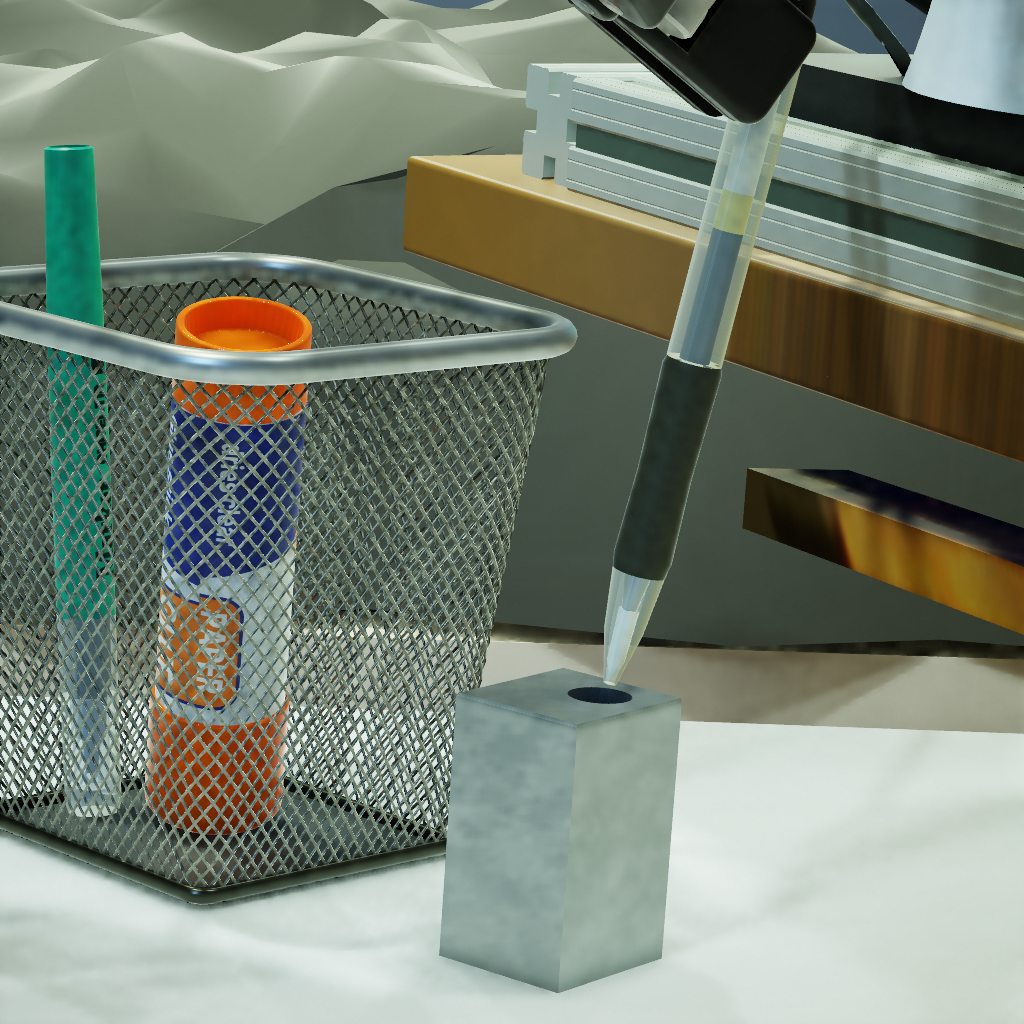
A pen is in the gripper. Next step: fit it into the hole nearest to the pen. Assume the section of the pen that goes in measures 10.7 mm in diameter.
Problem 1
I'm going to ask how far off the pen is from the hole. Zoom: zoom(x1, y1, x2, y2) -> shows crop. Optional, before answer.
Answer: zoom(480, 520, 720, 760)
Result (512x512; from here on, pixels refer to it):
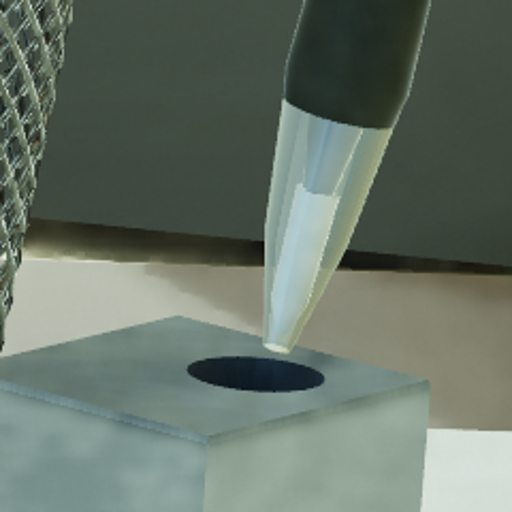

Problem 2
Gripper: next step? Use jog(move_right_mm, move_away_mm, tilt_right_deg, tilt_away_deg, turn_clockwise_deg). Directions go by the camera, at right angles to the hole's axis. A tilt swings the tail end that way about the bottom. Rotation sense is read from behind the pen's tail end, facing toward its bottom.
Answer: jog(-1.6, -1.8, -10, -1, 0)
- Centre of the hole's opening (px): (255, 374)
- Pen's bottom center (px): (276, 348)
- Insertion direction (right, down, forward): [-0.07, 0.98, 0.20]
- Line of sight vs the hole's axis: 76°
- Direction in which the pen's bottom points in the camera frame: [-0.24, 0.95, 0.20]
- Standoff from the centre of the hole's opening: 2.0 mm
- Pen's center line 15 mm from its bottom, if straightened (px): (289, 177)
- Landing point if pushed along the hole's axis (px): (275, 370)
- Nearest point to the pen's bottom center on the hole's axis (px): (257, 352)
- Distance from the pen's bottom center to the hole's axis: 2.4 mm
